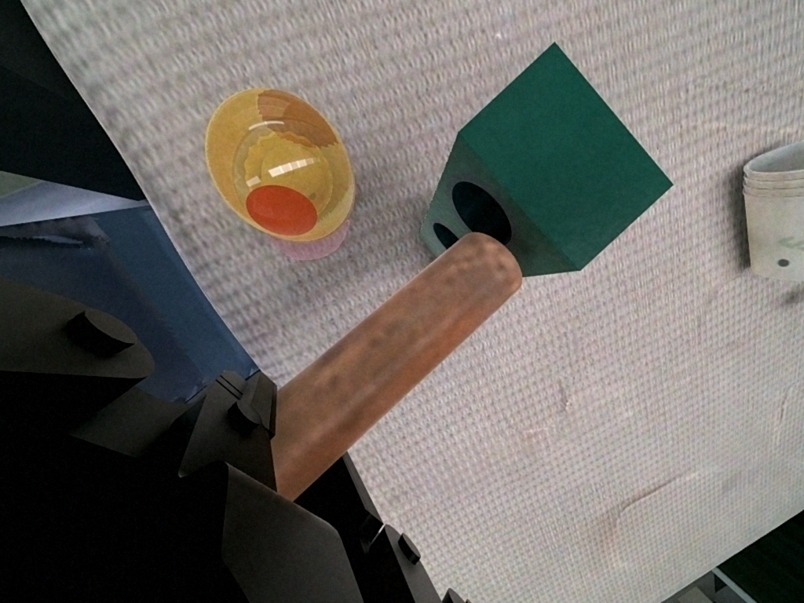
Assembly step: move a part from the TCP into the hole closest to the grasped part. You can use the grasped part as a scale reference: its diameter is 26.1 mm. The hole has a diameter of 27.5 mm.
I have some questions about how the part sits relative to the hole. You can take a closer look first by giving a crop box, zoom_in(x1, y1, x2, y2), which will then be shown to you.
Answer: zoom_in(240, 90, 710, 560)
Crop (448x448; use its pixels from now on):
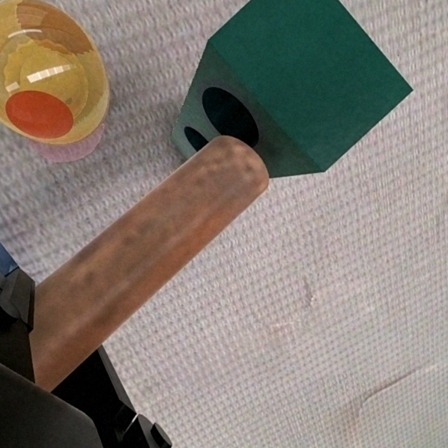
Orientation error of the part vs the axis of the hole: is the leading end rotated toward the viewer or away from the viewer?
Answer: Away
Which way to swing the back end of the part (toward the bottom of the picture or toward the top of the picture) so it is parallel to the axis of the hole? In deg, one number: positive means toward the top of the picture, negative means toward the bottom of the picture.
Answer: -2
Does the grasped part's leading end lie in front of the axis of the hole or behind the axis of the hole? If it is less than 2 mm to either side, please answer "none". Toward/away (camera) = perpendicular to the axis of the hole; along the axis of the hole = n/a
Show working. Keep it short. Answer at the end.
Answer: Leading end at [238, 165], hole at [228, 120]
Gap along the axis ≈ 9.5 mm
Pushed straight in, it lands at [257, 147]
Its miss has a component of 1.5 px toward the viewer
Scale that way ≈ 1.33 px/mm
Offset = 1.5 / 1.33 = 1.1 mm
Final answer: none
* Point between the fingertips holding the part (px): [34, 339]
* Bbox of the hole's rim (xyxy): [202, 87, 258, 148]
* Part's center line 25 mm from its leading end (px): [187, 209]
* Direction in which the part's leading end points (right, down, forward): [0.75, -0.64, 0.16]
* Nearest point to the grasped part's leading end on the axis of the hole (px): [209, 137]
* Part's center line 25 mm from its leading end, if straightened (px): [187, 212]
